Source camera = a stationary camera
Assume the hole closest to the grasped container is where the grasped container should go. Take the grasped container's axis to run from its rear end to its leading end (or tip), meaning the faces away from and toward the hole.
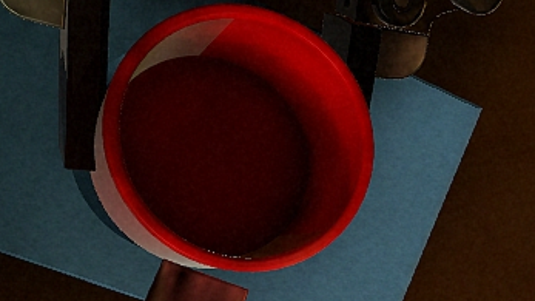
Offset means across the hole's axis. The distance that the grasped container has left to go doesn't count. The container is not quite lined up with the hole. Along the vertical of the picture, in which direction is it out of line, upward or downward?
Downward
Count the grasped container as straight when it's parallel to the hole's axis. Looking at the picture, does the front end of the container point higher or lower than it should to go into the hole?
lower
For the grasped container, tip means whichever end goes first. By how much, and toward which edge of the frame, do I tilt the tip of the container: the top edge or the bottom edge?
8° toward the top edge
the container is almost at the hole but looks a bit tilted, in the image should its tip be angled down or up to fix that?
its tip should be angled up.
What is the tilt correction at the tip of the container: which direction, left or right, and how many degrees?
Right, 15°
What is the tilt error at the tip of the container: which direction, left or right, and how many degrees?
Left, 15°
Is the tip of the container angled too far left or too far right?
Too far left
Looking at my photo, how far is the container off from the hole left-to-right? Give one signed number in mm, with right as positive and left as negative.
+7 mm
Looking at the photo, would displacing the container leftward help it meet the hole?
Yes
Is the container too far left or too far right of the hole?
right
